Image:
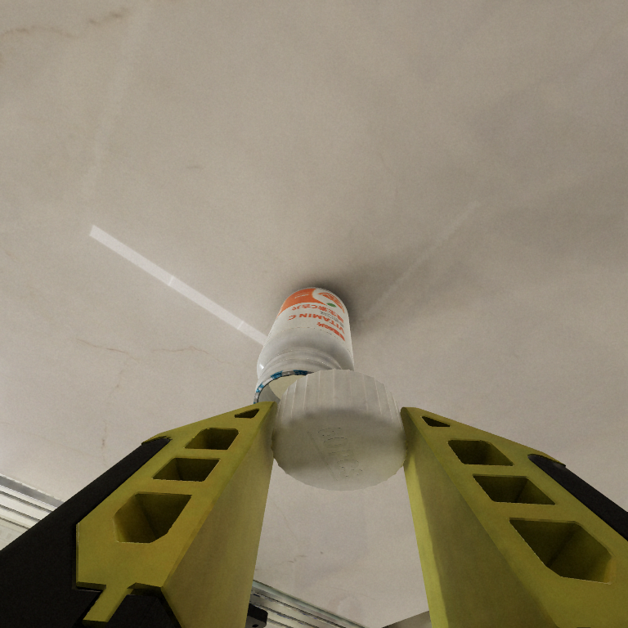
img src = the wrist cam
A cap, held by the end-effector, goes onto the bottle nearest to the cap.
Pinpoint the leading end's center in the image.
[337, 414]

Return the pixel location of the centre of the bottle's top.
[299, 409]

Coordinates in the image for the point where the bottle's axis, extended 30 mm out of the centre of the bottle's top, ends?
[287, 491]

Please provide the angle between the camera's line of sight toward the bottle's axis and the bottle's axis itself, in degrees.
46 degrees

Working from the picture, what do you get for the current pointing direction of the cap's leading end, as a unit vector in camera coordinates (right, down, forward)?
[0.06, -0.48, 0.87]

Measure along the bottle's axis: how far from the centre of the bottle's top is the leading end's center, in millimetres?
4.2 mm

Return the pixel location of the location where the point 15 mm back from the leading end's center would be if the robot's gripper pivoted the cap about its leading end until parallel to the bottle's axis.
[337, 452]

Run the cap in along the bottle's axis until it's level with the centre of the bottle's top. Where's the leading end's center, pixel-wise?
[337, 405]

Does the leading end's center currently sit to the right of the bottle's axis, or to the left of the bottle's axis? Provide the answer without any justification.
Right

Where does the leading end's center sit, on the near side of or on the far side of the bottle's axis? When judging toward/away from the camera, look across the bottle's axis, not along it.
Near side

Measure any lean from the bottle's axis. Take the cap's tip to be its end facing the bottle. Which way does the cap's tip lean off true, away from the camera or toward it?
Toward

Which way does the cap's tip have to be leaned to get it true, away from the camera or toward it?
Away

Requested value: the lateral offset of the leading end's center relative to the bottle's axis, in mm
14.1 mm
